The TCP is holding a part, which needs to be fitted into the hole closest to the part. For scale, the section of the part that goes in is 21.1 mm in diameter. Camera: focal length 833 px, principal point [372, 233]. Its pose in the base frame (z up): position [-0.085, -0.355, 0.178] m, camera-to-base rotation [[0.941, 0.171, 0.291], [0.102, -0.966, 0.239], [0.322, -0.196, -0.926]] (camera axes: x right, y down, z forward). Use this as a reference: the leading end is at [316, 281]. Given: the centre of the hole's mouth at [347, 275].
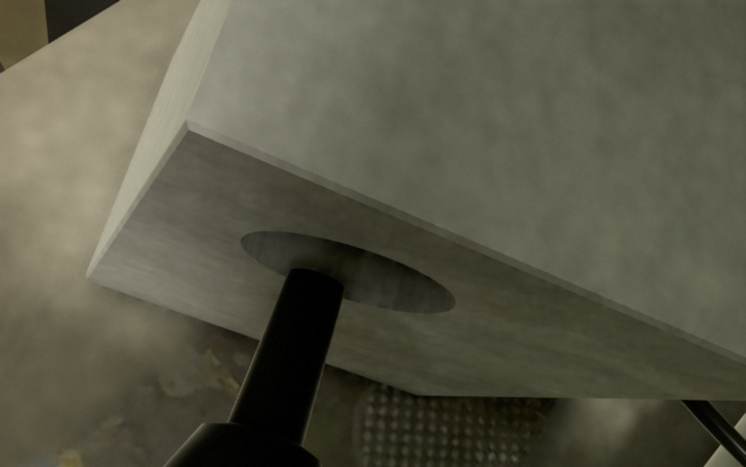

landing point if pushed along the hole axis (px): [320, 268]
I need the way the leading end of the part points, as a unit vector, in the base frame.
[0.23, 0.97, -0.10]
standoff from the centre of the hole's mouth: 1.8 mm
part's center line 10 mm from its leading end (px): [290, 359]
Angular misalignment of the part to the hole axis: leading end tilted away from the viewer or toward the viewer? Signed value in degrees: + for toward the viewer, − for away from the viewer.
-6
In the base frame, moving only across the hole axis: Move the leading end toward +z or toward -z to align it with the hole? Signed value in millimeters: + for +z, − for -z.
1.1
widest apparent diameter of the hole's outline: 224 px
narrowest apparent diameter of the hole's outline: 53 px
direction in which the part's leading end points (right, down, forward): [0.28, -0.88, 0.39]
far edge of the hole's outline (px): [339, 297]
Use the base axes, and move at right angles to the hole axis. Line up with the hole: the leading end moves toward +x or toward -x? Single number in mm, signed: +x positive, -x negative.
3.1
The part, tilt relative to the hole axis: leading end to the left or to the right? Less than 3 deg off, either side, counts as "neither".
neither
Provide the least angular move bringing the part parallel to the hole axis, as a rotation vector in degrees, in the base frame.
[6, -1, 2]
